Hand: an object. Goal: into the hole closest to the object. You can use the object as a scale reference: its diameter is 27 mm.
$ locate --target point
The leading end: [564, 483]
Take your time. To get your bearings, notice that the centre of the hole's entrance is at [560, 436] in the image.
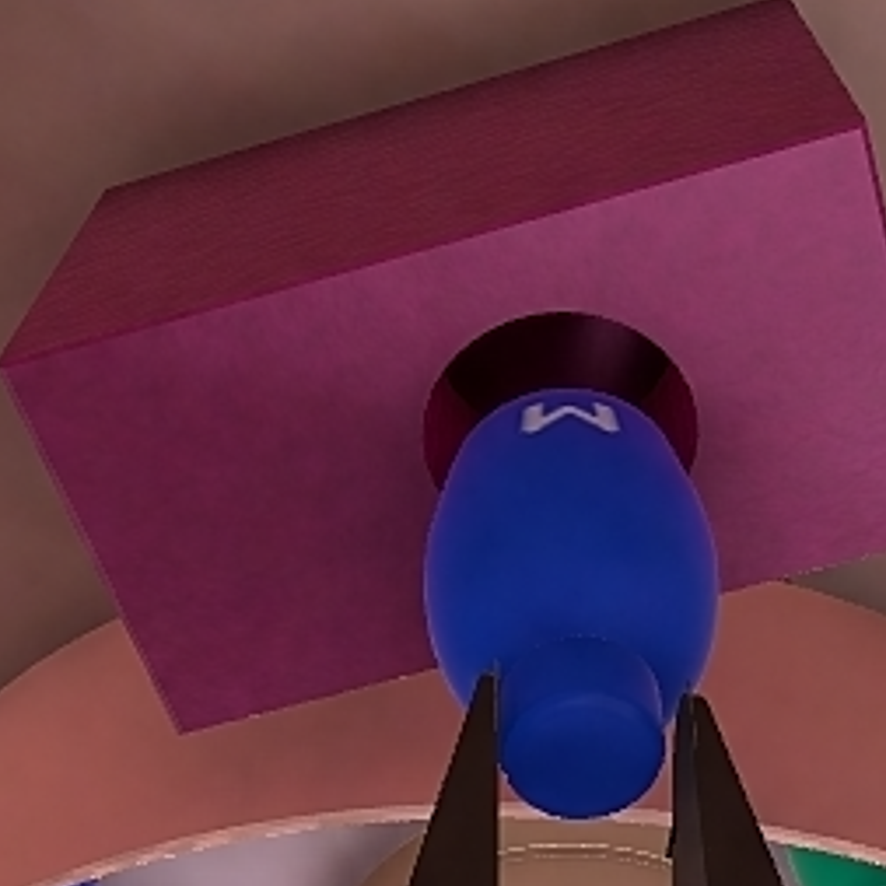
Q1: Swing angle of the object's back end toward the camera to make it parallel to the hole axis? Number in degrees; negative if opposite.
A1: +1
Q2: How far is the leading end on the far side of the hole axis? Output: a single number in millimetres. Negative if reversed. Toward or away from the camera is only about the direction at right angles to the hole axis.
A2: +5
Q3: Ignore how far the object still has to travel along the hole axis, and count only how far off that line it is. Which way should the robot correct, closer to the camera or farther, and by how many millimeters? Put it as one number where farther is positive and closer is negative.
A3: -5 mm
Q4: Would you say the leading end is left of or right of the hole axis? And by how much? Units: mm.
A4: 0 mm
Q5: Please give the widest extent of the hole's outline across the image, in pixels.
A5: 276 px
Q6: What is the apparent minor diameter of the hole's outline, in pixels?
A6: 239 px
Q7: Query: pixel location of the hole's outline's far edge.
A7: [567, 553]
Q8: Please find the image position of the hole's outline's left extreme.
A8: [422, 445]
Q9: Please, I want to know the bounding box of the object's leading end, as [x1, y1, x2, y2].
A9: [449, 381, 679, 579]
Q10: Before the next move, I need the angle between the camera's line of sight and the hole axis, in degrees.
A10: 30°
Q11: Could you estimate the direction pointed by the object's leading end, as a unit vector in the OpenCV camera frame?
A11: [-0.05, -0.42, 0.90]
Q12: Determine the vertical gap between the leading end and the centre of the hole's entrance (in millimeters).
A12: 1 mm
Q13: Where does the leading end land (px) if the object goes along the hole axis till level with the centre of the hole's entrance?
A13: [564, 477]
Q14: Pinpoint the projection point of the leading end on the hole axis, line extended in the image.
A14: [561, 442]
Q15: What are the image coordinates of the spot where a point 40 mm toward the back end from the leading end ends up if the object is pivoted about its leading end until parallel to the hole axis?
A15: [580, 748]
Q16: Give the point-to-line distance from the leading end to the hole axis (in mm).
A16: 5 mm
